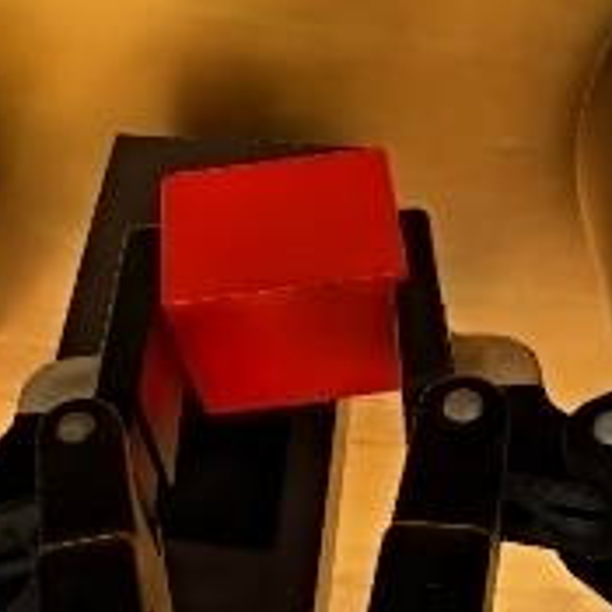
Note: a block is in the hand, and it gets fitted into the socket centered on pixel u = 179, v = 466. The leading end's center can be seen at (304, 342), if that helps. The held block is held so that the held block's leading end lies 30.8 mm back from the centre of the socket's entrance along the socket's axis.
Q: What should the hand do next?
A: Tilt the block's rear end 5° towards the camera, pivoting on its leading end. Twist it 12° clockwise, as seen from its rear end. Move the block 29.3 mm left and 2.6 mm towards the camera. Then guide it straight in.
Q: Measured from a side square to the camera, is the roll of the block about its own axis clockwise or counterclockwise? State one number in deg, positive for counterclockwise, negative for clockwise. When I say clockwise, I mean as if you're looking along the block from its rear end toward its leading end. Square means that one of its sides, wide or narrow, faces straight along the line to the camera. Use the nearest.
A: -6
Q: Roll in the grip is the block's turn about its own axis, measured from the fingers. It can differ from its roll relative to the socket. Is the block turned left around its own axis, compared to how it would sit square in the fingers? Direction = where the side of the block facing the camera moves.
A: no
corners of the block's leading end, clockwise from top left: (201, 297), (397, 271), (417, 390), (205, 417)
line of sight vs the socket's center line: 23°
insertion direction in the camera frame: [0.04, 0.65, 0.76]
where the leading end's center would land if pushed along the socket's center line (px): (316, 411)
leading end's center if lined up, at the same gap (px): (148, 404)
